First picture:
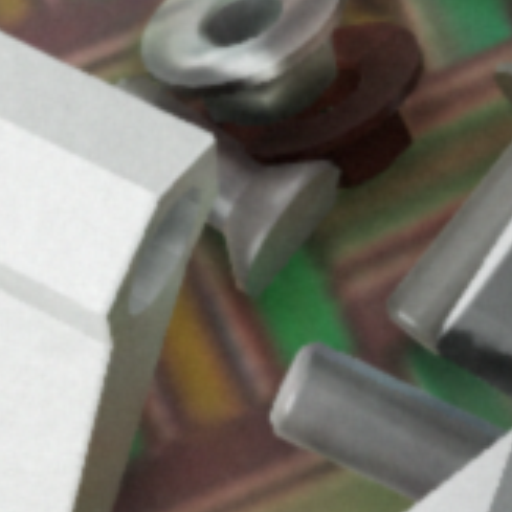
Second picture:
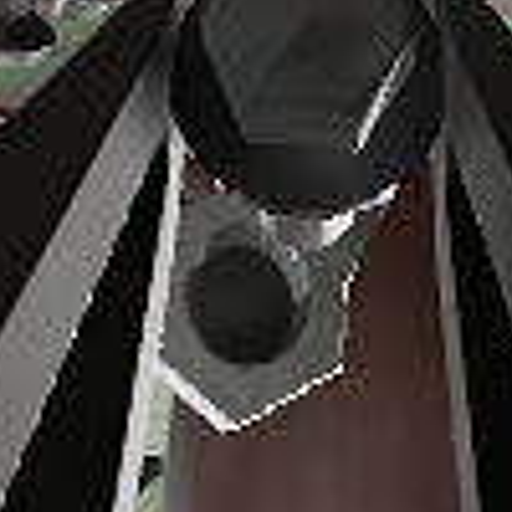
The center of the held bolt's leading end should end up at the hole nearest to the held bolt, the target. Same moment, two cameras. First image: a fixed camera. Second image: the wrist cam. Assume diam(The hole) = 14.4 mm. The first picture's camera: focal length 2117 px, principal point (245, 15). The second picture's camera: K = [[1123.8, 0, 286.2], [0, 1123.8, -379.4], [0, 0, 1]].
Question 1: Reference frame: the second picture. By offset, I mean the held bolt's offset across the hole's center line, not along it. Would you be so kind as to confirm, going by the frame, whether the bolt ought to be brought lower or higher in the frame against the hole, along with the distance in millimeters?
Lower, 7 mm
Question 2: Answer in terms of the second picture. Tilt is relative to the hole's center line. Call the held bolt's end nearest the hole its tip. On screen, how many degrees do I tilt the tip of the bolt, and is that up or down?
14°, up
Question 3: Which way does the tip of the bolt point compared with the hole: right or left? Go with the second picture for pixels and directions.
Right
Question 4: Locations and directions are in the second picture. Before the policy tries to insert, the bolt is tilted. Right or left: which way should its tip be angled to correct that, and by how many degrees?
Left, 5 degrees
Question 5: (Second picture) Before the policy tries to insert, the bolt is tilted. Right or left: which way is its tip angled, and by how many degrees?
Right, 5 degrees
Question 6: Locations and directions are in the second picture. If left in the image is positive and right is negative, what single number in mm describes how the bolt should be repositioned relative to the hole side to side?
+5 mm
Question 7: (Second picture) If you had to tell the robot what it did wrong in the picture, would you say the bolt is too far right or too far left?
I'd say it's too far right.
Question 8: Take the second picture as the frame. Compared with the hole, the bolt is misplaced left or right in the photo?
Right
